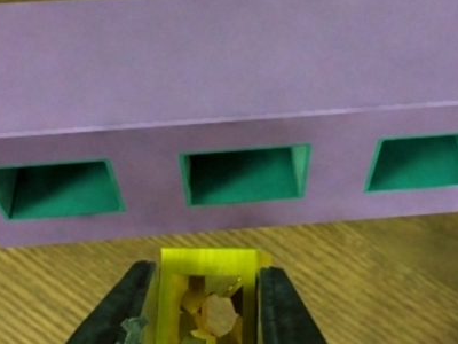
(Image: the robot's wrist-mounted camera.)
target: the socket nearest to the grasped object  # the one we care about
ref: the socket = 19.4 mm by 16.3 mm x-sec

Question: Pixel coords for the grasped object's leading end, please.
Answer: (218, 249)
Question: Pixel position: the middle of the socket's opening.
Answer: (245, 177)
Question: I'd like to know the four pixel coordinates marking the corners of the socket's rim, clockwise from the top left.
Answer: (183, 154), (306, 145), (299, 196), (191, 205)
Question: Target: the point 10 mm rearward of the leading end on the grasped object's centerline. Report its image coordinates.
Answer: (216, 313)
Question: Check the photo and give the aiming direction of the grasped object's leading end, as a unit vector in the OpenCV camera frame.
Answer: [0.03, -0.94, 0.34]
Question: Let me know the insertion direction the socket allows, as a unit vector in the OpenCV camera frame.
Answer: [-0.08, -0.76, 0.65]
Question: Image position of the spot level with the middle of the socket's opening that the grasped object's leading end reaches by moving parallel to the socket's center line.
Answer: (215, 205)
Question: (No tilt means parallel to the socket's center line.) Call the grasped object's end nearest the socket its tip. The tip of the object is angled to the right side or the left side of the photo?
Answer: It is angled to the right side.
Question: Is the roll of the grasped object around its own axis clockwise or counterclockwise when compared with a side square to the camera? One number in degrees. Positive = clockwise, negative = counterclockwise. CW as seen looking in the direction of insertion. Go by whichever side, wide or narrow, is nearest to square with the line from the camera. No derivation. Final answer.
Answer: -14
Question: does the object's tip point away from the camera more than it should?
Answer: no
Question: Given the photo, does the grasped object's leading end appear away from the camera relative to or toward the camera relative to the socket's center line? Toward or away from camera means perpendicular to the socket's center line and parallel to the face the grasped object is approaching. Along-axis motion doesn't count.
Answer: Away
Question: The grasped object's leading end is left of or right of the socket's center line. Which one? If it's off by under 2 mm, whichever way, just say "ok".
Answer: Left
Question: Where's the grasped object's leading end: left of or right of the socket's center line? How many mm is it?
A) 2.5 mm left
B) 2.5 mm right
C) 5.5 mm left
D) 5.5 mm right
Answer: C
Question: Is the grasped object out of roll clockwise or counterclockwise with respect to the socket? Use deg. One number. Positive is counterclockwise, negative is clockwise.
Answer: 12
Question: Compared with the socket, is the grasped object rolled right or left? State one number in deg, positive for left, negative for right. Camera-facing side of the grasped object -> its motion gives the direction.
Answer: 12
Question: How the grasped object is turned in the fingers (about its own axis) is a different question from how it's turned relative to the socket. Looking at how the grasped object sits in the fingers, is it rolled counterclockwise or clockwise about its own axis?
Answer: Counterclockwise
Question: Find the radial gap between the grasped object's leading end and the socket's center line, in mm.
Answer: 10.4 mm
